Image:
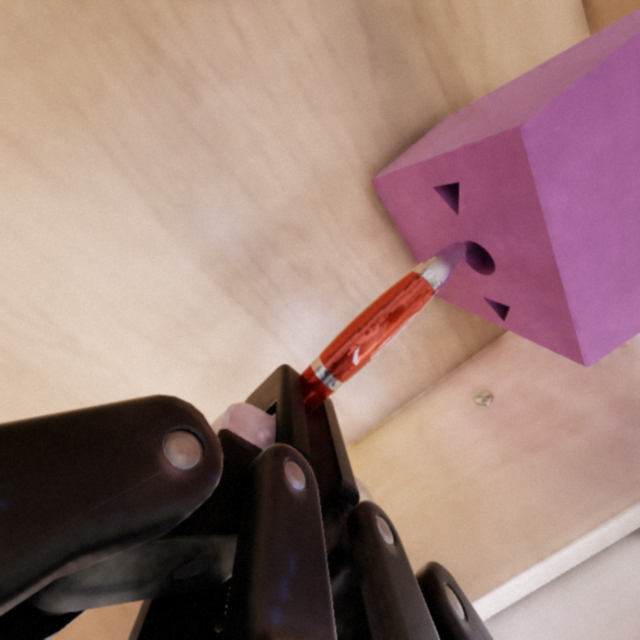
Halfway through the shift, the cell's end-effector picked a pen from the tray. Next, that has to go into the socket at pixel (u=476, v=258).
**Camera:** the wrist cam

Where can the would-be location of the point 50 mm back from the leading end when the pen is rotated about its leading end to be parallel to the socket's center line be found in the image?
(327, 349)
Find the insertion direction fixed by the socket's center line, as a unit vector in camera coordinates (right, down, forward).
[0.78, -0.62, -0.09]
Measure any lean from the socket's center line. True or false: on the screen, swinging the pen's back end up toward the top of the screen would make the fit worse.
False
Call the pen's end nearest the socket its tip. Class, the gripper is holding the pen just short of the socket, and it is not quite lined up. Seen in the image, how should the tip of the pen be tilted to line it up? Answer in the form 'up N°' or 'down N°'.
down 6°
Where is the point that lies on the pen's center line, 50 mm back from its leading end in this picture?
(339, 361)
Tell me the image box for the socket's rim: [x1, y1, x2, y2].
[460, 240, 495, 275]
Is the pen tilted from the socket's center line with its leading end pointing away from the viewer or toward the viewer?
toward
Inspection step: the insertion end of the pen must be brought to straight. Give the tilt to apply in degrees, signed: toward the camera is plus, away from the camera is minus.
-3°
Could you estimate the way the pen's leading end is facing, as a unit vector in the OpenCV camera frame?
[0.71, -0.70, -0.12]
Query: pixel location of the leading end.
(461, 245)
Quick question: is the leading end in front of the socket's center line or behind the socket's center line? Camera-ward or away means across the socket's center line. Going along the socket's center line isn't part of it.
in front
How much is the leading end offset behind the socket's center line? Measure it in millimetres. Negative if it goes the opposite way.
-8
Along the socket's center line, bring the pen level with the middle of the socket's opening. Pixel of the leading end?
(476, 234)
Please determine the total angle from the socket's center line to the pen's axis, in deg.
6°
